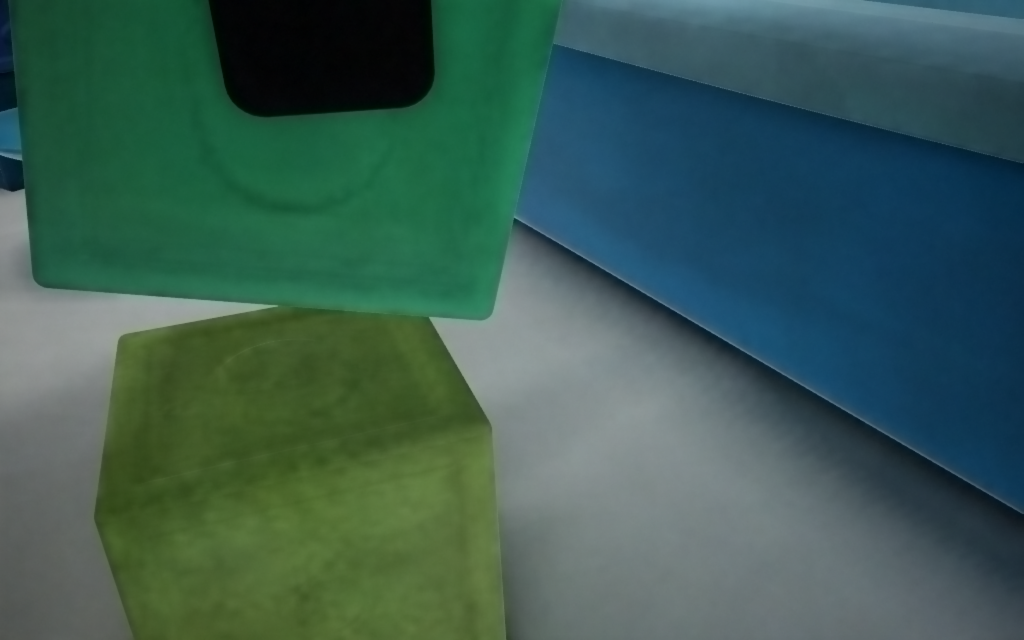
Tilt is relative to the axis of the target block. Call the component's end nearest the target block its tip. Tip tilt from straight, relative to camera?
8° away from the camera.

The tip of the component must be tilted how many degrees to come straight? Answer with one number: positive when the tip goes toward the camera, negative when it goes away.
+8°

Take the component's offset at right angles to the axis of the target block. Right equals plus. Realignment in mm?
-5 mm

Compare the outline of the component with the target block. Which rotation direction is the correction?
Counterclockwise

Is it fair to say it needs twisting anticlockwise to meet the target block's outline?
Yes

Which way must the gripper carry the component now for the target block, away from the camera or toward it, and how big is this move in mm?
Away from the camera, 2 mm.

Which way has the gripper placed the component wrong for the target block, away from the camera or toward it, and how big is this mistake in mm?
Toward the camera, 2 mm.

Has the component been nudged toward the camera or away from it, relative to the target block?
Toward it

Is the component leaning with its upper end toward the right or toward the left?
Its upper end is leaning toward the right.

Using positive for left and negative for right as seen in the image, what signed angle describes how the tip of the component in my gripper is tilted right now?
12°

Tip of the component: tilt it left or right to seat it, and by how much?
Right by 12°
